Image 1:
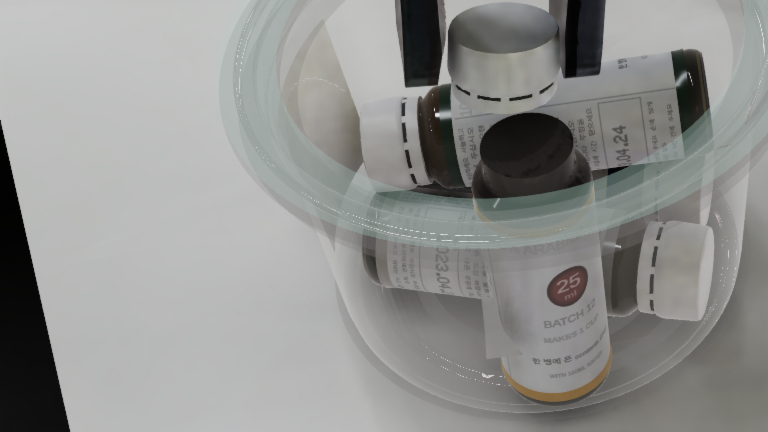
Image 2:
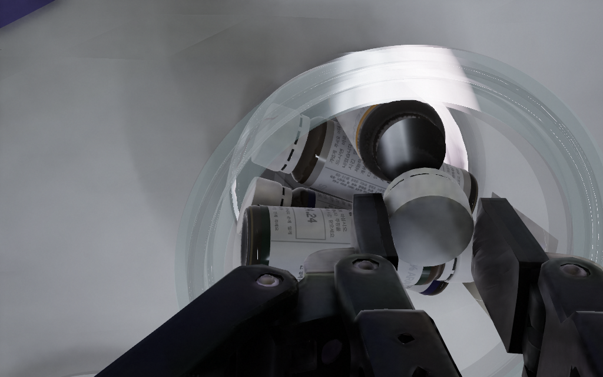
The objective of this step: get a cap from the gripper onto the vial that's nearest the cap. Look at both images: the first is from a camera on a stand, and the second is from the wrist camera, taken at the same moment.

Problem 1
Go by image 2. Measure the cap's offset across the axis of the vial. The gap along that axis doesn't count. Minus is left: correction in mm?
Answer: -2 mm

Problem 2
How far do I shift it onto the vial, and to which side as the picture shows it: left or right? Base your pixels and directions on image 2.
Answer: 2 mm to the left

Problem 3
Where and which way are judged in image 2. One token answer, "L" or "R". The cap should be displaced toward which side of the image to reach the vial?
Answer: L

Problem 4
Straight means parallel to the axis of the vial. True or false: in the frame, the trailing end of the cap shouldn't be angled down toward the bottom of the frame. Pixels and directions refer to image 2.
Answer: True

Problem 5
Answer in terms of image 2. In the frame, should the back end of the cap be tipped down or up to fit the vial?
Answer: up

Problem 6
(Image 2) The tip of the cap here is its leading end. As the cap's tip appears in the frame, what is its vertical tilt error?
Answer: Tip tilted up

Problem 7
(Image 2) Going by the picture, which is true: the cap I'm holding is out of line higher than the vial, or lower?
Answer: lower

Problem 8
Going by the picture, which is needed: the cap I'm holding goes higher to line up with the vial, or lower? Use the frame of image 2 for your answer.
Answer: higher

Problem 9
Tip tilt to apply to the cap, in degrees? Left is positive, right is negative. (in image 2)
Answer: +7°

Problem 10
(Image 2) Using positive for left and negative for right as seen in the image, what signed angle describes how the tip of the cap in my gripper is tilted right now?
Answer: -7°

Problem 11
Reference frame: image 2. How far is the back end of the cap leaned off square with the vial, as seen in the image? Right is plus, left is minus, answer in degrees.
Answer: -7°
